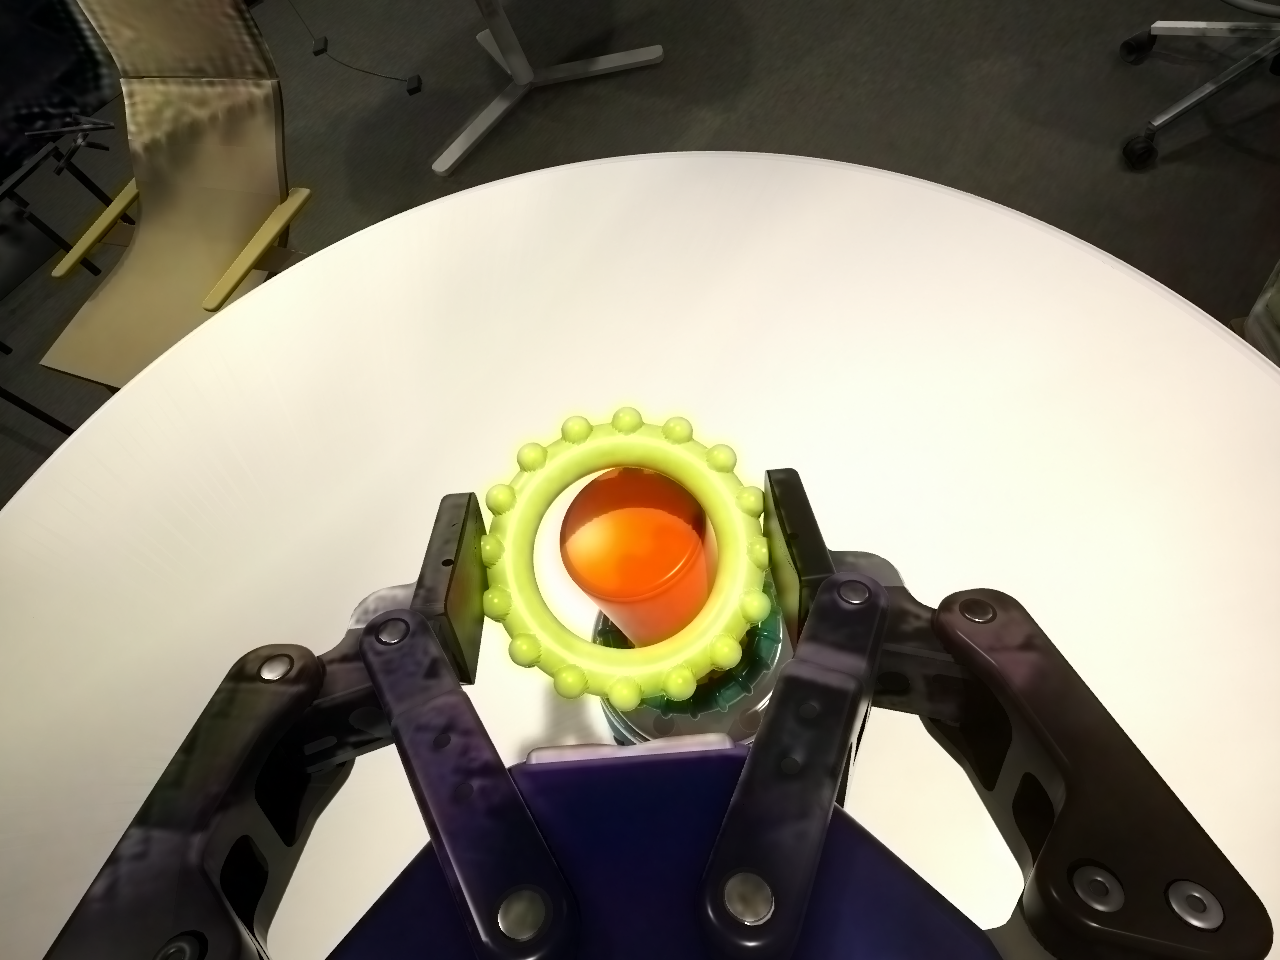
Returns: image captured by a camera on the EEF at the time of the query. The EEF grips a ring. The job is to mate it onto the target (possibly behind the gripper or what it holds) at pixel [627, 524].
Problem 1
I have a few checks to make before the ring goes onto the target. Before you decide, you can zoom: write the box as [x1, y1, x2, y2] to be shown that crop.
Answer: [290, 320, 800, 830]
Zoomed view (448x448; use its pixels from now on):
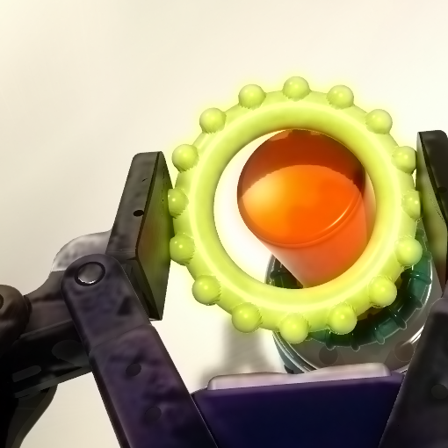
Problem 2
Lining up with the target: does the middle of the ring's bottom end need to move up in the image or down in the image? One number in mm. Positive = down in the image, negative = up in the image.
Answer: -16.4
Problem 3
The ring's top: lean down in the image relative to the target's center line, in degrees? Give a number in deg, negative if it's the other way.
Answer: 16
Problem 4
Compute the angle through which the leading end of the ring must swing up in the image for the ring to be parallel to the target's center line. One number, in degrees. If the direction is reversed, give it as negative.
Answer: -16
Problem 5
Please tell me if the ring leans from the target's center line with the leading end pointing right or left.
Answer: left
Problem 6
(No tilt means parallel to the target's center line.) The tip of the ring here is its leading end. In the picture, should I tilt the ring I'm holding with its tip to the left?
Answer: No
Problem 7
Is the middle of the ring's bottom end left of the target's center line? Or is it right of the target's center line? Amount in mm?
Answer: right, 3.8 mm
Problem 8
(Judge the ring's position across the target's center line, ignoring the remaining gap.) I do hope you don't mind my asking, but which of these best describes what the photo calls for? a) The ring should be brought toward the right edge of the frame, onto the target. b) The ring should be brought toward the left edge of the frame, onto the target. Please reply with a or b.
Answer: b
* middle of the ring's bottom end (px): x=295, y=211
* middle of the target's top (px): x=296, y=179
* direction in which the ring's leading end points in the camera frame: [0.01, 0.24, 0.97]
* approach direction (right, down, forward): [0.28, 0.49, 0.83]
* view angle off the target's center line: 32°
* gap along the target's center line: 13.2 mm
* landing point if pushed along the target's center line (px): x=309, y=229
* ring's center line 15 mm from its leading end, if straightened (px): x=278, y=187
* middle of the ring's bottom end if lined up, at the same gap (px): x=283, y=159
